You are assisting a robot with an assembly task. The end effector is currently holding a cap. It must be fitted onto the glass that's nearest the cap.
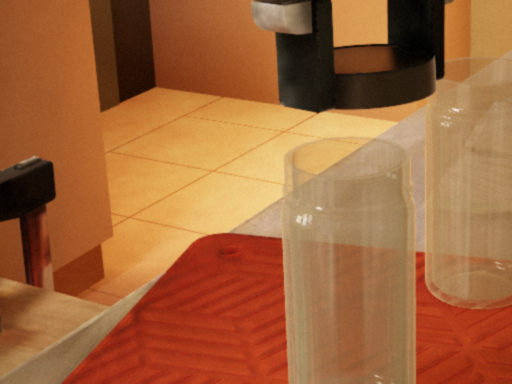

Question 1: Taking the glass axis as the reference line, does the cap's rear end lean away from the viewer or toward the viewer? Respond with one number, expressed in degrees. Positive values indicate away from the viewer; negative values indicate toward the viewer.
+4
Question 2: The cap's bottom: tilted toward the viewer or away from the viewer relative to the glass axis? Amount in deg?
4° toward
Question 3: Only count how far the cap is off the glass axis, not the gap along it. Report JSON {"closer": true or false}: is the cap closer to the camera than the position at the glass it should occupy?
{"closer": false}
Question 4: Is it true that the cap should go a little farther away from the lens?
No
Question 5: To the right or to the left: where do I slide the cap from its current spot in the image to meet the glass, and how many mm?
To the left, 6.3 mm
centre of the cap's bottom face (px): (363, 92)
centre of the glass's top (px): (346, 156)
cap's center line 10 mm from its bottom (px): (362, 64)
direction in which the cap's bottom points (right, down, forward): [0.08, 0.95, 0.29]
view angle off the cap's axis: 77°
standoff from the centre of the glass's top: 21.4 mm
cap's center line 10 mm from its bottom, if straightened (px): (363, 64)
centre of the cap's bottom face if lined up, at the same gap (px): (345, 98)
